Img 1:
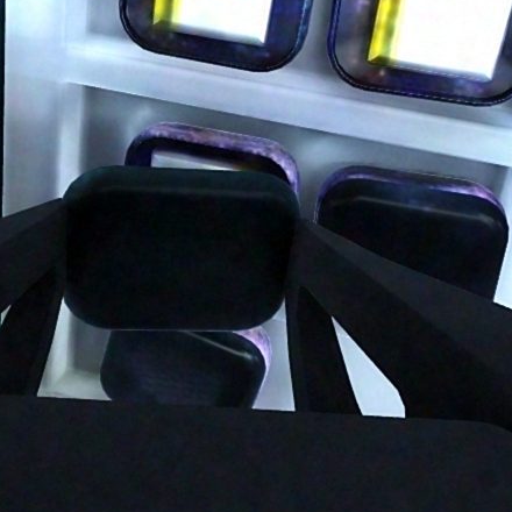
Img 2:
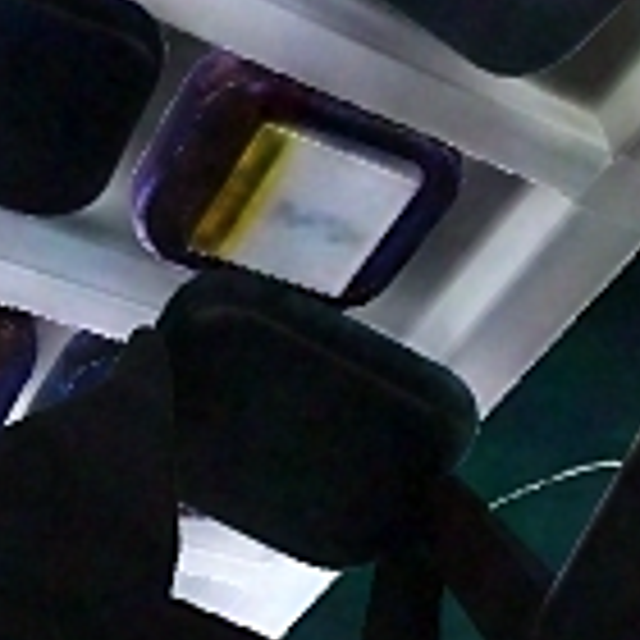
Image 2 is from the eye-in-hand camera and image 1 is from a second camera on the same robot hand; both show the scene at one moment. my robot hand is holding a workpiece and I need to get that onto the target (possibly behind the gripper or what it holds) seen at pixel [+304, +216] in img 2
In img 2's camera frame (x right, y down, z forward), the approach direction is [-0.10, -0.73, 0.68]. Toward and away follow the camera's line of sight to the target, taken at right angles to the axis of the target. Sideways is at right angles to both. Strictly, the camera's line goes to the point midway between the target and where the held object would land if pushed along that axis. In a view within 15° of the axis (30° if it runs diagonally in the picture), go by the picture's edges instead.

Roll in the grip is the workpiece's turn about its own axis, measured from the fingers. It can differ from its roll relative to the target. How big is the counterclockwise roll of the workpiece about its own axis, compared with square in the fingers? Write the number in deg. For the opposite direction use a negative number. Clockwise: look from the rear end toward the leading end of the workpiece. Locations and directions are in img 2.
1
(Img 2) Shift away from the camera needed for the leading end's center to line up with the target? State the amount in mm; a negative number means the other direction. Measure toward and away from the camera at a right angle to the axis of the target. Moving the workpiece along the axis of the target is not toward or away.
-3.8
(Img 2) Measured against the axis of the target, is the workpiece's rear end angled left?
yes
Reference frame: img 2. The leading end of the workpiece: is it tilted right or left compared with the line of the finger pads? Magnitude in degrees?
Can't tell exactly from this view: probably between 11° left and 25° right. I'd look again from closer, or from another side.
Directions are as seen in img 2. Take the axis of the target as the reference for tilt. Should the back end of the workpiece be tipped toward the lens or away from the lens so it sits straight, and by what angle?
Away from the lens, 17°
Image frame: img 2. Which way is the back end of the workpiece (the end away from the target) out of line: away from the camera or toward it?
Toward it
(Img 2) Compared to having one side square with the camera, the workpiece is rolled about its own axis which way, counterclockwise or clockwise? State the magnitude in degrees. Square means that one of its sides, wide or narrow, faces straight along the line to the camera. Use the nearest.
24° clockwise
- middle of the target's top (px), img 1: (199, 207)
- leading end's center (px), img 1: (179, 251)
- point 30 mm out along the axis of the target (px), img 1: (165, 264)
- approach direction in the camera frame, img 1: [0.20, -0.28, 0.94]
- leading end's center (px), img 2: (287, 426)
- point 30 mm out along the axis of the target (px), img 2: (339, 350)
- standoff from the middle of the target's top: 38.3 mm
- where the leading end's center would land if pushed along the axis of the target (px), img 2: (250, 249)
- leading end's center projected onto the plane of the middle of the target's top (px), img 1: (220, 180)
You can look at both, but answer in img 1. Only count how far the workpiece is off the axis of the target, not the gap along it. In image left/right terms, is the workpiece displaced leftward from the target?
No
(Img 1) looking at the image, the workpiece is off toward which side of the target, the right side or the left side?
the right side
